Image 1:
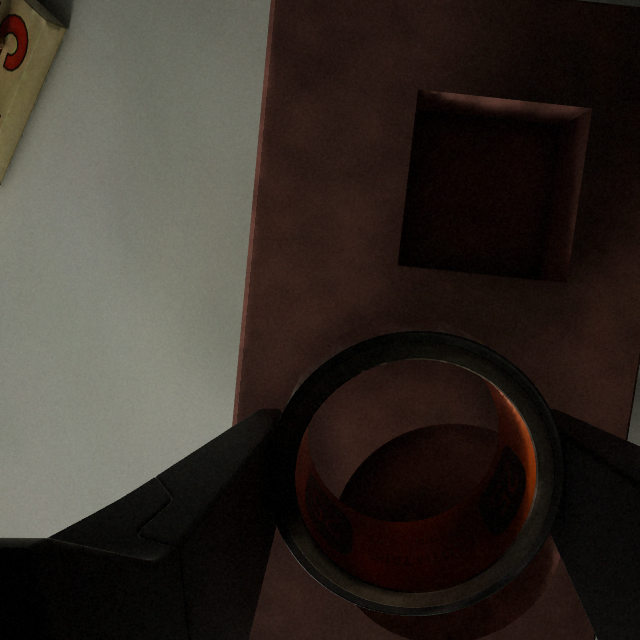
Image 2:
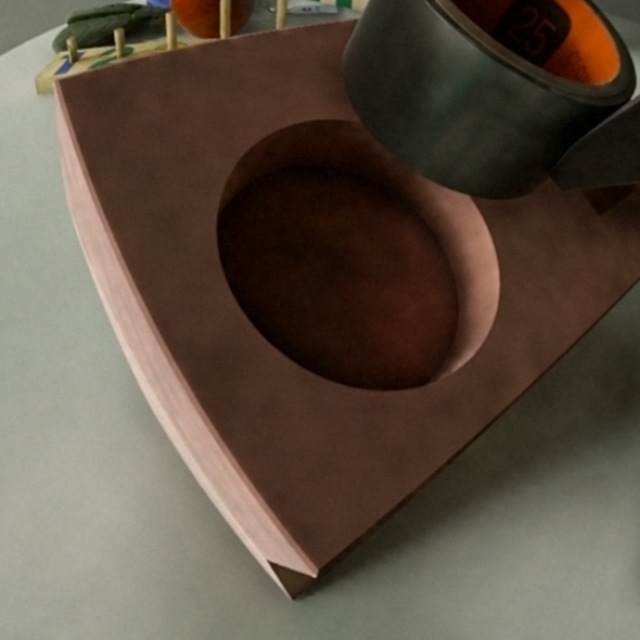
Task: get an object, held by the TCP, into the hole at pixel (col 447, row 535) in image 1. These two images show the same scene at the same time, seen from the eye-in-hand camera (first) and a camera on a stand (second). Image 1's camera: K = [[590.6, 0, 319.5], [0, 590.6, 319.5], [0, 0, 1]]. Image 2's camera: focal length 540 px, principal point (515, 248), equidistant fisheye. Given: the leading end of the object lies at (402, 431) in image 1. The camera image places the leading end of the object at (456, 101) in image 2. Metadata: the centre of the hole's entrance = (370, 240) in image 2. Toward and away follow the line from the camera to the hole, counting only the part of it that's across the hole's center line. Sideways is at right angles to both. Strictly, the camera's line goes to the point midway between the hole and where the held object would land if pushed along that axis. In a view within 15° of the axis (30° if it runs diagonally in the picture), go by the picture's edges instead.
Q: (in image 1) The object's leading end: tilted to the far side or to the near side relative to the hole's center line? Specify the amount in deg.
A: 1° to the far side
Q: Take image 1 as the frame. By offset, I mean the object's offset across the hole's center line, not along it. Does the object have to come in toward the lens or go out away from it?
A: out
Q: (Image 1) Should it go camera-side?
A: No.
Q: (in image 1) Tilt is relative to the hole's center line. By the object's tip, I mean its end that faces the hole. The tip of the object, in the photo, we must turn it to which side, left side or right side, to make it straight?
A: left
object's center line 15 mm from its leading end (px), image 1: (410, 456)
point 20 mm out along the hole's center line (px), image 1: (470, 584)
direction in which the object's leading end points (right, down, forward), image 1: [0.05, -0.10, 0.99]
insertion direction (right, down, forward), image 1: [0.00, -0.10, 0.99]
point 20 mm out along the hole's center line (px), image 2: (424, 175)
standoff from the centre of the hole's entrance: 11 mm
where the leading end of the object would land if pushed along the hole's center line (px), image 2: (428, 136)
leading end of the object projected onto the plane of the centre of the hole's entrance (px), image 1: (394, 416)
